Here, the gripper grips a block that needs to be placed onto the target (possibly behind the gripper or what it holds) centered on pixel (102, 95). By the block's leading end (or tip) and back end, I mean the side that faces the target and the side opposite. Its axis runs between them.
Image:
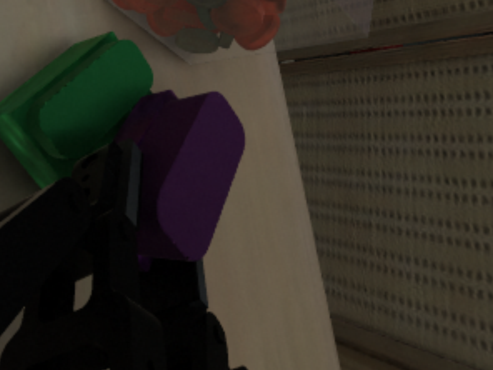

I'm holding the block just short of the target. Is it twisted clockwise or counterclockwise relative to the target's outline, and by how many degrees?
Counterclockwise, 5 degrees.
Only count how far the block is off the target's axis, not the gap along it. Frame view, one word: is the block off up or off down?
down
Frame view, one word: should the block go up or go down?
up
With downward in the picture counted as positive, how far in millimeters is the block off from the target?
+31.4 mm
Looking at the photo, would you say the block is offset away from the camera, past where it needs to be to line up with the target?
Yes
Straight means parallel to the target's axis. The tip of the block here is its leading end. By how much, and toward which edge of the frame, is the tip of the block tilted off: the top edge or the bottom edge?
8° toward the bottom edge
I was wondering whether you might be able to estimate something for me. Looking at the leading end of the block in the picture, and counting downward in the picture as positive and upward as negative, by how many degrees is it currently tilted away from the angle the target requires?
+8°
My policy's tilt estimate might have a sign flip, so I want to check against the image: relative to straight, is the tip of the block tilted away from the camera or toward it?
The tip is tilted toward the camera.
